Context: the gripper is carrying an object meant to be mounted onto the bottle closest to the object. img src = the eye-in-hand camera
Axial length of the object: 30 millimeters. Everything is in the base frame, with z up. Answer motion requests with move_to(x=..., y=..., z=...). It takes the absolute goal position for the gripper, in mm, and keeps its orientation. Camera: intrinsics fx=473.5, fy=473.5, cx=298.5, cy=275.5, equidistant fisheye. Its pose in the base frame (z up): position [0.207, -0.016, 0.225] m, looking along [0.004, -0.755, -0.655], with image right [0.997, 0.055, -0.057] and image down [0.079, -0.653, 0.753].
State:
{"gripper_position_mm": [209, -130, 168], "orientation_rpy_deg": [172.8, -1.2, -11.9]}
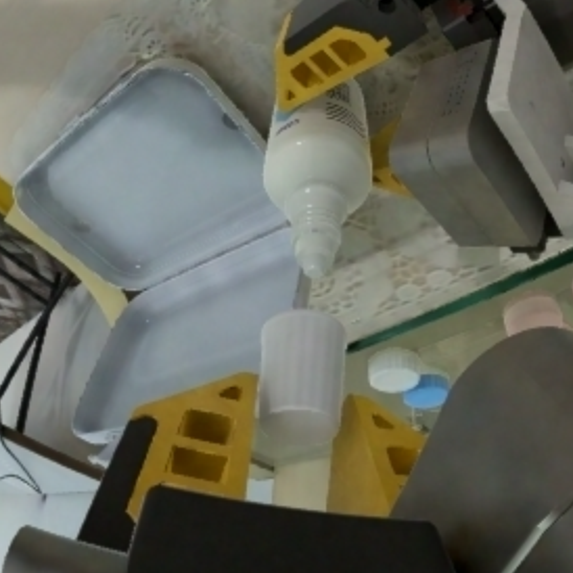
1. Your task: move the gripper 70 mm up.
move_to(x=209, y=-130, z=238)
